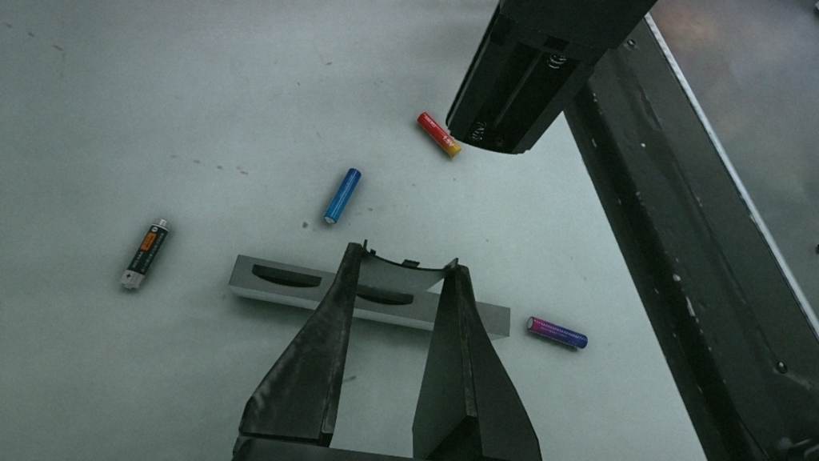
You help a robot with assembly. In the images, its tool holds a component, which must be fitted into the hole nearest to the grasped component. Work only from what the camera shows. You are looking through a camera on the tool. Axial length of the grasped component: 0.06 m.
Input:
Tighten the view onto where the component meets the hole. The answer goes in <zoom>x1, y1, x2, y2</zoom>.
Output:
<zoom>320, 200, 460, 340</zoom>
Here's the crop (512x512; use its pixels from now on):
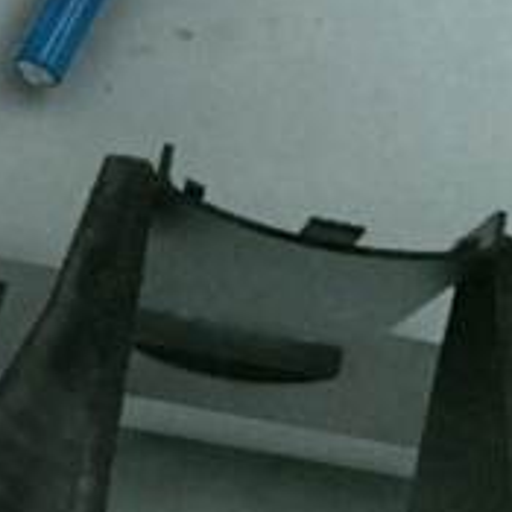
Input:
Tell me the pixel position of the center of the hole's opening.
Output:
(224, 351)
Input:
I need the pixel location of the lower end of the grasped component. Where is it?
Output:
(262, 305)
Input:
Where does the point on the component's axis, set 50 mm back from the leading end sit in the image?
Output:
(323, 226)
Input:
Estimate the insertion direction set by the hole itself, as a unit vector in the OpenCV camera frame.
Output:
[-0.23, 0.35, 0.91]
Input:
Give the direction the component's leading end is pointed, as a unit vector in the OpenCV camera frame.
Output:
[-0.18, 0.30, 0.94]
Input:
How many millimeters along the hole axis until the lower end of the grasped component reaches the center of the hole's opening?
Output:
Unclear when looking along the axis: roughly 21 to 45 mm. A side view would settle it.
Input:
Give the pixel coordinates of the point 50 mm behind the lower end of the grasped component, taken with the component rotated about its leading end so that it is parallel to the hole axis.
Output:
(345, 203)
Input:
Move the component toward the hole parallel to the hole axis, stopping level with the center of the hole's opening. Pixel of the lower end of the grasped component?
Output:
(228, 347)
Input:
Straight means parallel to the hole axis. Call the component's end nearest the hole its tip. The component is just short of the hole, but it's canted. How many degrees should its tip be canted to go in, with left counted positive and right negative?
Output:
+2.8°
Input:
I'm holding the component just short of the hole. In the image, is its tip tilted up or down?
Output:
Up
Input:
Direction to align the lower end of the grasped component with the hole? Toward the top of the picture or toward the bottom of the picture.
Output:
down
